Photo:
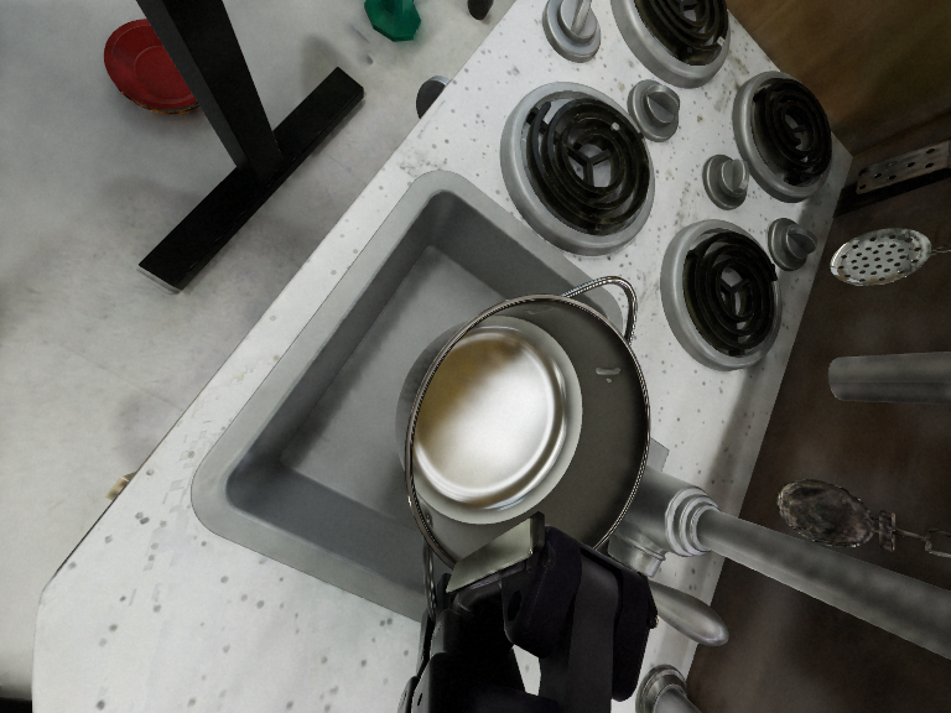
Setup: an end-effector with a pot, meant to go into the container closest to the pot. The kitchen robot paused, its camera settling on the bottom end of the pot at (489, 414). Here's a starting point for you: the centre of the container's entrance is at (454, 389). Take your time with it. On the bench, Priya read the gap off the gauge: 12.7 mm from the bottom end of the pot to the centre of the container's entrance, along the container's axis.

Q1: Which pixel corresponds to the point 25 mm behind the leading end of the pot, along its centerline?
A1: (509, 423)
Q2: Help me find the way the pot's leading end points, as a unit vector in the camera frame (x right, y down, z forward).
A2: [-0.40, -0.02, 0.91]
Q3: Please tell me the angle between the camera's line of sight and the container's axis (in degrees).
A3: 14.1
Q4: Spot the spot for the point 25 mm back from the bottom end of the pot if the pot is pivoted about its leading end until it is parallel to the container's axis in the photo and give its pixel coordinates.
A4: (505, 418)
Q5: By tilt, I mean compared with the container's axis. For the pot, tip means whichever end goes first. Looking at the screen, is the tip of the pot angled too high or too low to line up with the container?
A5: Too high
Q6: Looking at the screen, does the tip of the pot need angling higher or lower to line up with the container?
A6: Lower
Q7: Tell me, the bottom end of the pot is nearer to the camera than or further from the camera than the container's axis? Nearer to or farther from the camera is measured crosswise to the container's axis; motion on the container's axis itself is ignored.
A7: further
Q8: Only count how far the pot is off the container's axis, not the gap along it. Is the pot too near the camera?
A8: No
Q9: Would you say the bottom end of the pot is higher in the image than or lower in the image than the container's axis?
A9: lower
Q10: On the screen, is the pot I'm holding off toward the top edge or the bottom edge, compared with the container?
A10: bottom
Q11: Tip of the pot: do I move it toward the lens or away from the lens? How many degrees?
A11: Away from the lens, 7.0°
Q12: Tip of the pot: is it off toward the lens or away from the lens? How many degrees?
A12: Toward the lens, 7.0°
